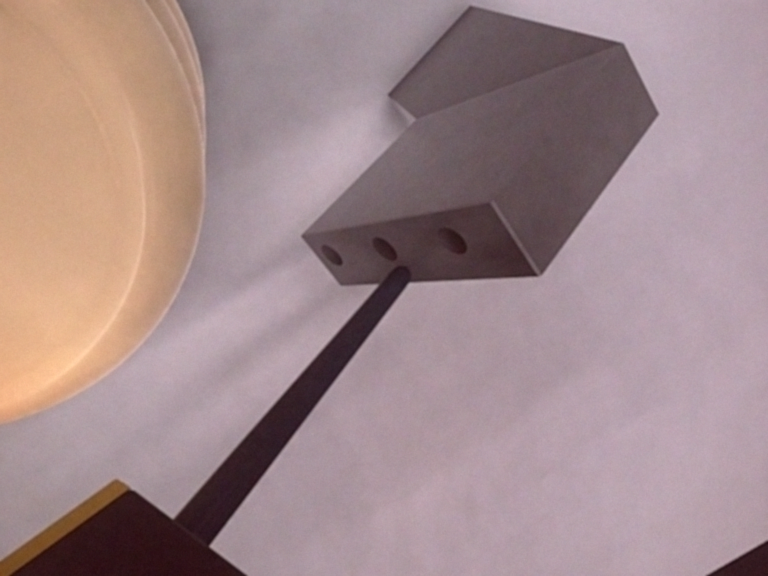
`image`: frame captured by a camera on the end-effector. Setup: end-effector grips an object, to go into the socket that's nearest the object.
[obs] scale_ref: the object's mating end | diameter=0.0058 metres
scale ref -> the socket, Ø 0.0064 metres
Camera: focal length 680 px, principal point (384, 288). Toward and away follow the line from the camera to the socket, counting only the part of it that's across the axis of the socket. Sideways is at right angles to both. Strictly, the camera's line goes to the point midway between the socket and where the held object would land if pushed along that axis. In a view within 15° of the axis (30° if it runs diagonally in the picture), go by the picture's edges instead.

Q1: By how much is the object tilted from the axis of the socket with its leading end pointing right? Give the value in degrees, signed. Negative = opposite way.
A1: -1
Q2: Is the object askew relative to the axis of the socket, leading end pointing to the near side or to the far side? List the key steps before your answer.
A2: If it were straight, the object would be seen about 62° from end-on
It's seen about 55° from end-on
Its back end leans 62 - 55 = 7° to the near side, so its leading end points to the far side
Final answer: Far side
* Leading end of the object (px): (406, 270)
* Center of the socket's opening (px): (384, 249)
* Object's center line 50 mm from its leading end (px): (250, 460)
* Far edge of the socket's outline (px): (380, 254)
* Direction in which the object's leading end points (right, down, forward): [0.54, -0.65, 0.54]
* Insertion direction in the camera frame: [0.59, -0.68, 0.43]
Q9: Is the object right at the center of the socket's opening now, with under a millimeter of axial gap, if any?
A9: Yes
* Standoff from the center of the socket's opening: 0.6 mm
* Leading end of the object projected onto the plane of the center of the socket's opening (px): (407, 268)
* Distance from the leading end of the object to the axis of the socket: 6.2 mm
